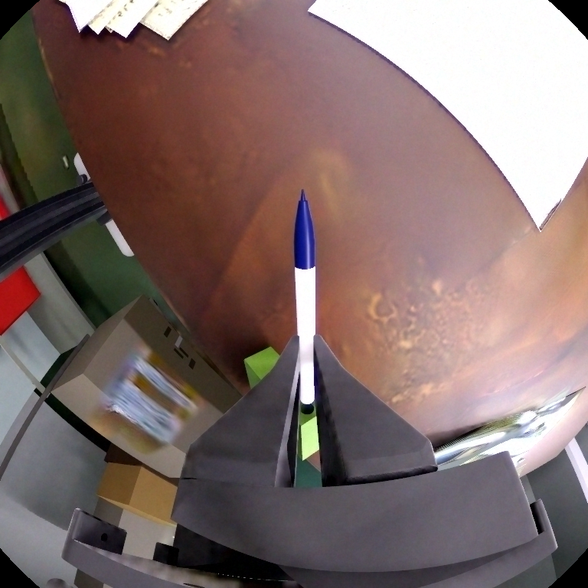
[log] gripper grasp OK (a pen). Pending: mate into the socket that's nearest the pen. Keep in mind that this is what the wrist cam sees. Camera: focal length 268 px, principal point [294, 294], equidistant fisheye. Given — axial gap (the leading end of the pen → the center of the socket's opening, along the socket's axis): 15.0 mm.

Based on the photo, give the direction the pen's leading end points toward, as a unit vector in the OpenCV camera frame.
[0.04, 0.86, 0.51]
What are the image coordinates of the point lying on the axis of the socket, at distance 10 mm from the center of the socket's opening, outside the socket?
[307, 399]
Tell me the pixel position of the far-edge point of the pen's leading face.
[307, 393]
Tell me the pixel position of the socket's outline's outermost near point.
[307, 414]
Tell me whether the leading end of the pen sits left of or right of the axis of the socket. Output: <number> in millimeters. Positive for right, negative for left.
0.1
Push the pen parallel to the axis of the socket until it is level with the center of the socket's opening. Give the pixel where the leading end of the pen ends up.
[307, 412]
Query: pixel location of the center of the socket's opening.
[307, 408]
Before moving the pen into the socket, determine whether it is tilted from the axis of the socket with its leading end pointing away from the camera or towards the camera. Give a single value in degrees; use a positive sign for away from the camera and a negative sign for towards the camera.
-1
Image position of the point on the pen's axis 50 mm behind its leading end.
[306, 327]
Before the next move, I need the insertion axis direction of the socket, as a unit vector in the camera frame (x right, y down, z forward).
[0.04, 0.85, 0.53]
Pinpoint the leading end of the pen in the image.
[307, 398]
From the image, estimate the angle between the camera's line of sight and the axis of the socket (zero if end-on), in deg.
33 degrees
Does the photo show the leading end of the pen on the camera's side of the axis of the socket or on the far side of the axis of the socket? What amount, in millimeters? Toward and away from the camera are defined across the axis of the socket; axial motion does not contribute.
camera's side, 3.1 mm
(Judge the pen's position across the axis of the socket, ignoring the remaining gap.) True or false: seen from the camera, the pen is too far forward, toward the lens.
True
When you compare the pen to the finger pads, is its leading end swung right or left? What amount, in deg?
0 degrees
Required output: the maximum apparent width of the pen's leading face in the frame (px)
14 px
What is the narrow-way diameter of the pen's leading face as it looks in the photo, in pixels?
11 px
